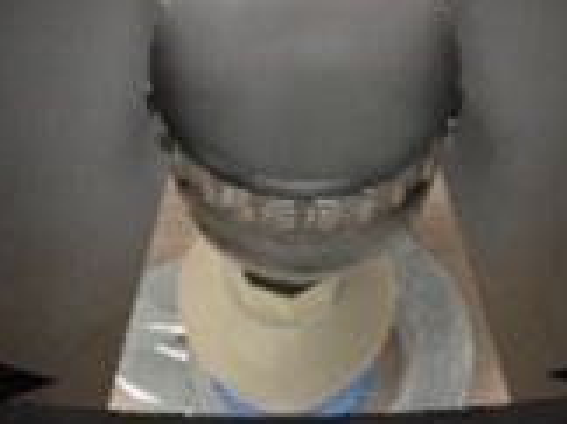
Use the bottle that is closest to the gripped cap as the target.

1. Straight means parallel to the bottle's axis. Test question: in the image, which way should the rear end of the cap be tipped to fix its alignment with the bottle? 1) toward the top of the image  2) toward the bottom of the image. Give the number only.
2
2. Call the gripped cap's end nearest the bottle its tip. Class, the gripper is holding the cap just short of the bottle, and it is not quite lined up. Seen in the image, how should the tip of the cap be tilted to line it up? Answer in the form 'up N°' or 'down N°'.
up 5°
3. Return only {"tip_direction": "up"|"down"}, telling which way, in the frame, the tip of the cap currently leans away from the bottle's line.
{"tip_direction": "down"}
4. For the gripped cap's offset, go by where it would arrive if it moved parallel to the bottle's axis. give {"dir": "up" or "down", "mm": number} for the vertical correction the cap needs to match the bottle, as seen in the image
{"dir": "up", "mm": 7}
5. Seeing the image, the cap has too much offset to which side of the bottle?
The right
